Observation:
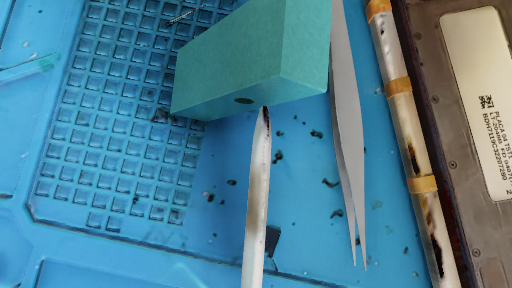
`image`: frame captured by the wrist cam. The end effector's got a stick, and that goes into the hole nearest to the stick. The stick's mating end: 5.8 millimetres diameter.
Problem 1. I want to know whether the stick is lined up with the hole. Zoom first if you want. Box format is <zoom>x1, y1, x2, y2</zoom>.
<zoom>200, 90, 330, 220</zoom>
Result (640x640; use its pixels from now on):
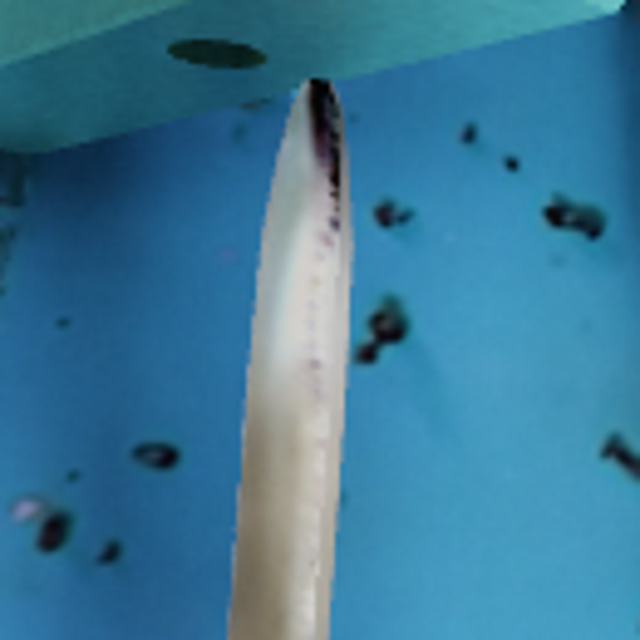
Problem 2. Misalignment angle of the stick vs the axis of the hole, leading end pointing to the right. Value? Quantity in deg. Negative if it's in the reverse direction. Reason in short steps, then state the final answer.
Leading end at (318, 82)
30 mm back along its center line: (282, 561)
If it were straight, that would be at (278, 561)
The difference has a component of 3.9 px to the right
At about 16.44 px/mm, that's 3.9 / 16.44 = 0.2 mm
Its back end leans asin(0.2 / 30) = 0° that way
So: 0
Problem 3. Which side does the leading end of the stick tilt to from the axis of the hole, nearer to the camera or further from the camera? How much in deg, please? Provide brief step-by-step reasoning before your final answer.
If it were straight, the stick would be seen about 75° from end-on
It's seen about 75° from end-on
Its back end leans 75 - 75 = 0°
So: 0°
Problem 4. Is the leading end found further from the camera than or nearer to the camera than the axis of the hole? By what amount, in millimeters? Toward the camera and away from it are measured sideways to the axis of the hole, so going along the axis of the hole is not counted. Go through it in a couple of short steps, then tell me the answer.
Leading end at (318, 82), hole at (217, 54)
Gap along the axis ≈ 2.2 mm
Pushed straight in, it lands at (321, 49)
Its miss has a component of 14.6 px nearer to the camera
Scale that way ≈ 4.17 px/mm
Offset = 14.6 / 4.17 = 3.5 mm
So: nearer, 3.5 mm
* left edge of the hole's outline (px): (166, 49)
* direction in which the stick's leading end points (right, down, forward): [0.08, -0.99, 0.14]
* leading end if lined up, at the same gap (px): (214, 87)
